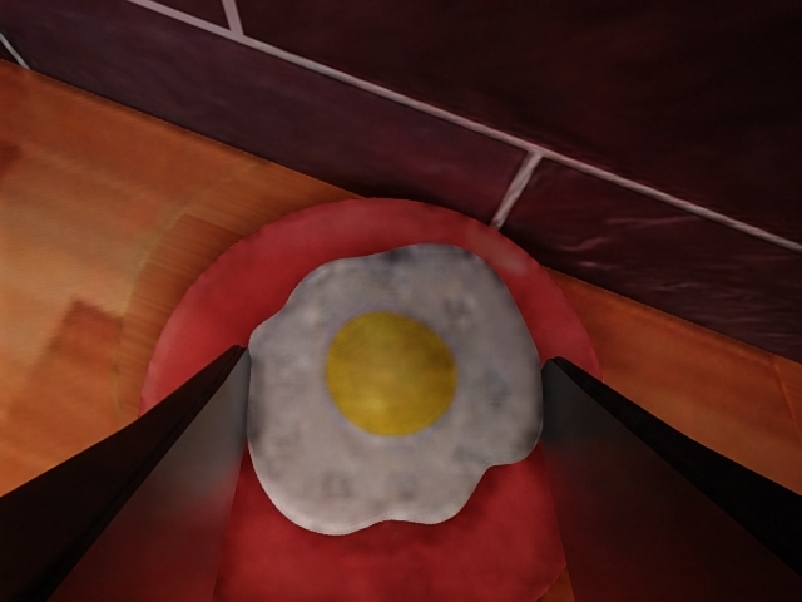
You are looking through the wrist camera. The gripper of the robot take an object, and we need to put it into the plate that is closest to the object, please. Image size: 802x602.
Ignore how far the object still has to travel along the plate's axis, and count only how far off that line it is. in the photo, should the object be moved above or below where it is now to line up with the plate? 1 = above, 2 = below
2

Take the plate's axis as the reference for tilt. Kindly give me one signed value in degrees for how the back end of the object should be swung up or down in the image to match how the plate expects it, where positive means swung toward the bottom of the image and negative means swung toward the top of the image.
+4°

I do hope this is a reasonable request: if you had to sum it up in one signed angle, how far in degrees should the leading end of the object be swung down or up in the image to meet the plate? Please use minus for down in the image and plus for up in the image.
+4°

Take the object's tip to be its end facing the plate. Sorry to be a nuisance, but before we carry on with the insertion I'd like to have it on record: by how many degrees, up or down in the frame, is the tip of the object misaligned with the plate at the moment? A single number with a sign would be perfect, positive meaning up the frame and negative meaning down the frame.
-4°

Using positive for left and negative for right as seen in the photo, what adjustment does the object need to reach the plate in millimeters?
+0.8 mm
